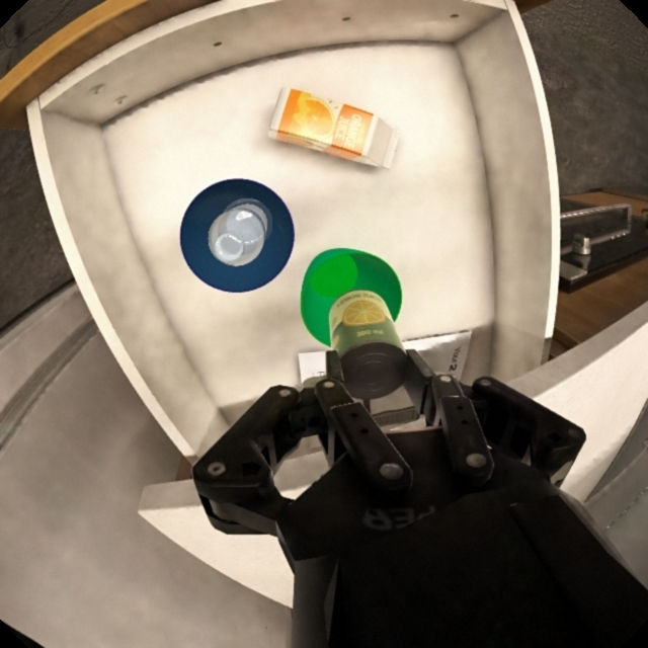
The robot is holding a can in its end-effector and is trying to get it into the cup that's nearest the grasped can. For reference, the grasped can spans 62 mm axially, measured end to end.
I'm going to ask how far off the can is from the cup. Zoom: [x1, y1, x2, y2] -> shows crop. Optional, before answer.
[240, 200, 440, 400]
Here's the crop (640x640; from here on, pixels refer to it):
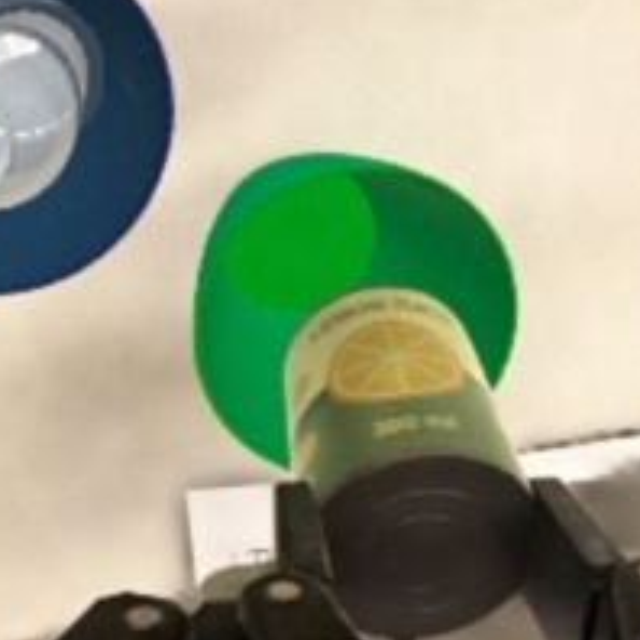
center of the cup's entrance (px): (362, 332)
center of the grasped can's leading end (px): (378, 368)
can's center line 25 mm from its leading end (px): (393, 432)
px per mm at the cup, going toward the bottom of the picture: 4.1
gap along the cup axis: 8.9 mm
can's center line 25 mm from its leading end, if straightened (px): (409, 417)
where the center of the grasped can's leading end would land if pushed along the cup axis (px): (368, 352)
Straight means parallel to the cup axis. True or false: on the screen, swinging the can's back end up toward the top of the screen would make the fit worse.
False
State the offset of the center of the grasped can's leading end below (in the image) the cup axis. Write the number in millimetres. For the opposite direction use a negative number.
5.2
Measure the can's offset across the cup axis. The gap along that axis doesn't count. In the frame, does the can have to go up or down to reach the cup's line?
It has to go up in the frame.
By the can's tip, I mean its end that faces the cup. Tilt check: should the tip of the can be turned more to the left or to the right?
left
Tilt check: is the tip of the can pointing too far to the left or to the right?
right
